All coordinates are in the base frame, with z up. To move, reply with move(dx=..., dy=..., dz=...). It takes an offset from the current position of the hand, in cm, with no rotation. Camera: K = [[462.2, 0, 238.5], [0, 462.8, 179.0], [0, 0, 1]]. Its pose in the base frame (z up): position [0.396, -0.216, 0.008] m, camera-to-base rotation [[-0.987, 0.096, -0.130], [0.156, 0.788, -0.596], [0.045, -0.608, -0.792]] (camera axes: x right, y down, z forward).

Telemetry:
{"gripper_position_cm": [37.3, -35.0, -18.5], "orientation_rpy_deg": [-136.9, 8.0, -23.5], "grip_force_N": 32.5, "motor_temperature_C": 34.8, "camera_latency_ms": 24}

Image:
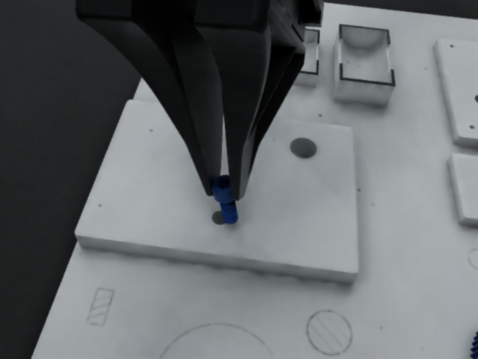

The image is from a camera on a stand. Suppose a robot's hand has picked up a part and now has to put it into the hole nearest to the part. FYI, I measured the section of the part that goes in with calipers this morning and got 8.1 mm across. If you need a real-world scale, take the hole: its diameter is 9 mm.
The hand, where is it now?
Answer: [37.3, -35.0, -18.5]

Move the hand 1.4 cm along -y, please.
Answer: move(dx=0.0, dy=-1.4, dz=0.0)
